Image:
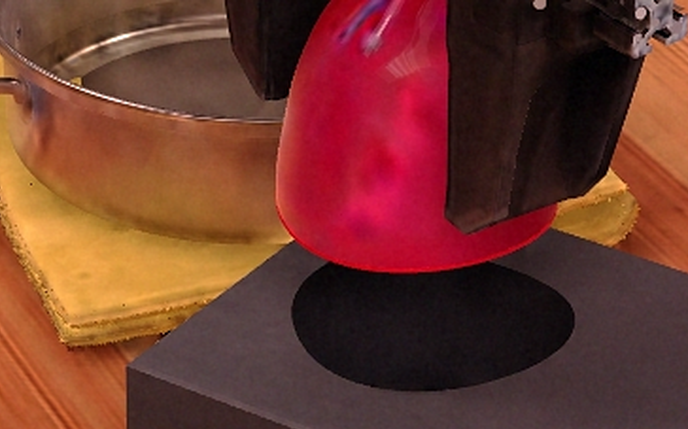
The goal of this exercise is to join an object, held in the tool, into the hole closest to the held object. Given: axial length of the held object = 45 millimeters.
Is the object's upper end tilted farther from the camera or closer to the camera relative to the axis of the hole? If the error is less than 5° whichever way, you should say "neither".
neither

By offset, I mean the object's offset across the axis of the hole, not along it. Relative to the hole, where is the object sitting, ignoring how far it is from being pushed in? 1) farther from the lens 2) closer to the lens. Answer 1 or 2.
1

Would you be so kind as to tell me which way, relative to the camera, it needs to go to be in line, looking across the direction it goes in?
Toward the camera

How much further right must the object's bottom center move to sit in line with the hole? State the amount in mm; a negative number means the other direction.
3
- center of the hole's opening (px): (430,316)
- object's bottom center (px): (415,203)
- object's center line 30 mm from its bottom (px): (422,26)
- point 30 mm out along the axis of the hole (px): (437,145)
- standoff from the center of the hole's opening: 18 mm
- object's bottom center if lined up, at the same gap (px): (434,217)
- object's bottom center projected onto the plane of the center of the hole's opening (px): (411,302)
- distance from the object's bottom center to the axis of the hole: 5 mm
